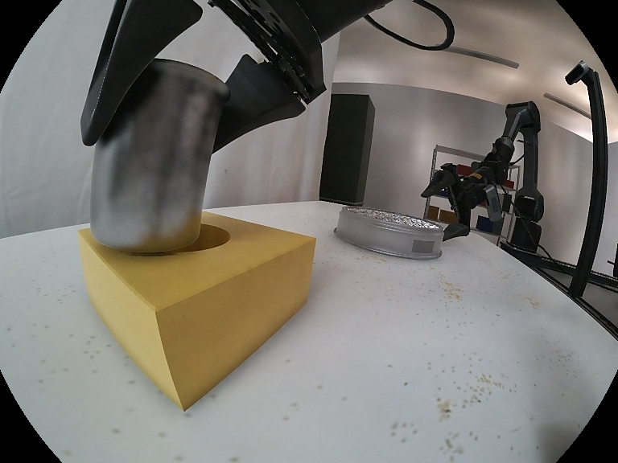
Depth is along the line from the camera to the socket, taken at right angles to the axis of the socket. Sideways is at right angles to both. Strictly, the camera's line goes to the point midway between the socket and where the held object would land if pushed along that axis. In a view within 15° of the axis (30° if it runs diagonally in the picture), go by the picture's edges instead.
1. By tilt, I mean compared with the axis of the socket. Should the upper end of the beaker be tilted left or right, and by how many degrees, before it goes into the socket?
Left, 4 degrees

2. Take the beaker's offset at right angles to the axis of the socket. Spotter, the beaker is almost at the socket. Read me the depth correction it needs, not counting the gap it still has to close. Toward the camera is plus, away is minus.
-9.3 mm

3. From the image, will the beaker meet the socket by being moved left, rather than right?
No
